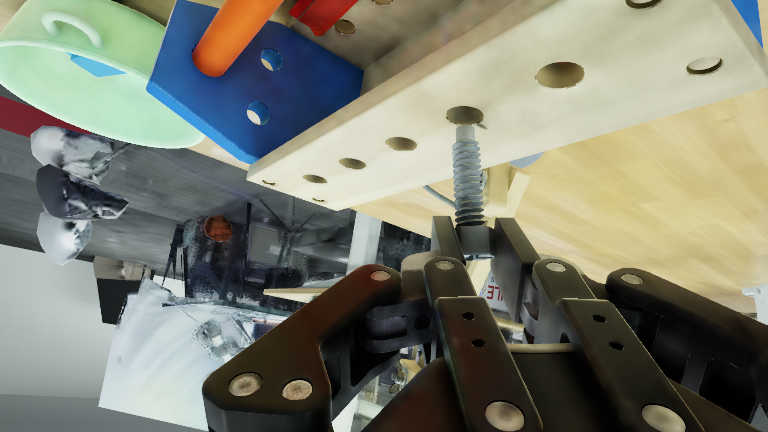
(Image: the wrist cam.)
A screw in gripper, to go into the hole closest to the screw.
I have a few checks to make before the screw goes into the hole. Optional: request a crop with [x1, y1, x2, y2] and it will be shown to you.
[370, 50, 550, 230]
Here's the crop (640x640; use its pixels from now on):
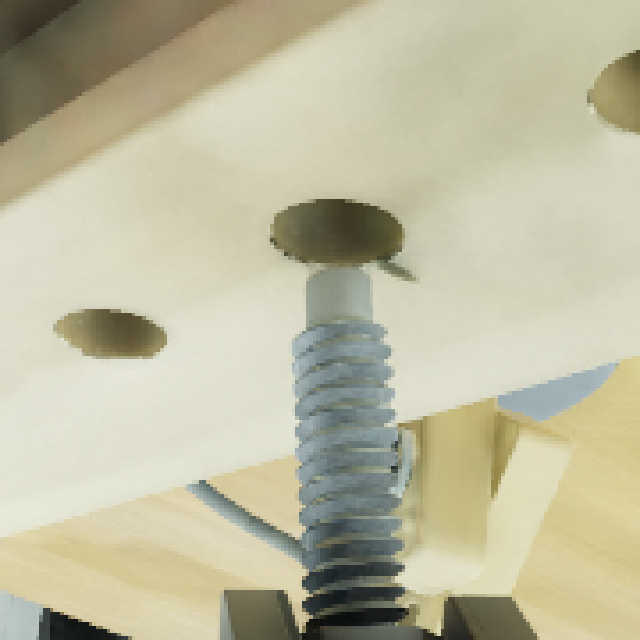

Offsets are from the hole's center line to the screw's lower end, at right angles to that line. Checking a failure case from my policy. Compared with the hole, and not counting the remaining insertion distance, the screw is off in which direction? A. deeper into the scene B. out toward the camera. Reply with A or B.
A

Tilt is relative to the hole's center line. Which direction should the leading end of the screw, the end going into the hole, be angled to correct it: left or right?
right

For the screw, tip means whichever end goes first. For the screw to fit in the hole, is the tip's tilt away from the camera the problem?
No
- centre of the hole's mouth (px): [336, 235]
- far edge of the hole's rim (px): [333, 267]
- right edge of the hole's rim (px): [403, 239]
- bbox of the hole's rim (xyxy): [271, 199, 403, 267]
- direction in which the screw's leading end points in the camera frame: [-0.01, -0.97, 0.22]
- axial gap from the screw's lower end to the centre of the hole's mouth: 3 mm
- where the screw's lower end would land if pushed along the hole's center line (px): [340, 251]
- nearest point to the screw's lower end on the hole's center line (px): [333, 263]
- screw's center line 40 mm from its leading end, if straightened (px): [302, 623]
